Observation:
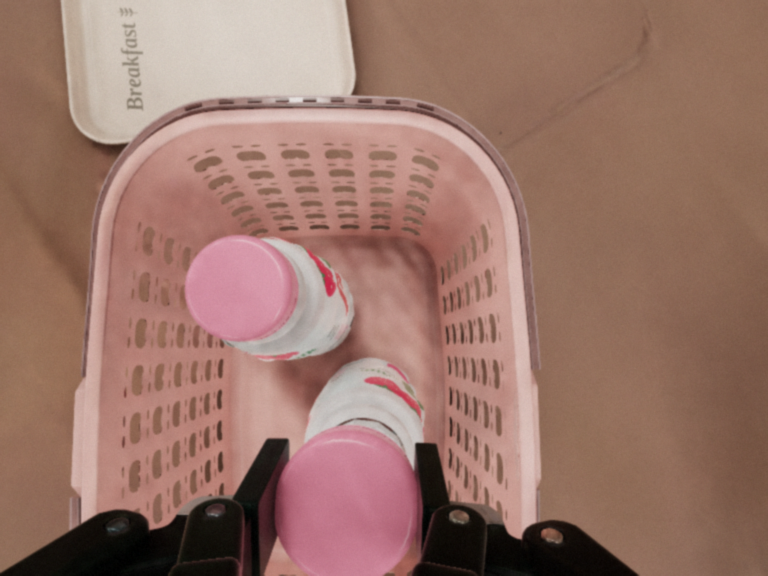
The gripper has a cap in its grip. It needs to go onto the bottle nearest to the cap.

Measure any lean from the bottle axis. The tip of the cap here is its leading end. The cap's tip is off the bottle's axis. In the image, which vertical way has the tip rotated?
Down
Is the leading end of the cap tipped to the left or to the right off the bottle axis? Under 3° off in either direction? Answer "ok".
ok
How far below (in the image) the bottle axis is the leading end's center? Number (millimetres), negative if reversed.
-2
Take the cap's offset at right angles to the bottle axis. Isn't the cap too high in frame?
Yes
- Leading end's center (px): [350, 494]
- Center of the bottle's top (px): [360, 474]
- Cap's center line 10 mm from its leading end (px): [347, 502]
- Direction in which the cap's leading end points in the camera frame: [-0.01, 0.17, 0.99]
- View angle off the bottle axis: 15°
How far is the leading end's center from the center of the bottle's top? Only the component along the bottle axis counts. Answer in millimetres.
Hard to tell from nearly end-on: probably 24 to 44 mm. A side view would help.
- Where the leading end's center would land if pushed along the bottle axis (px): [355, 467]
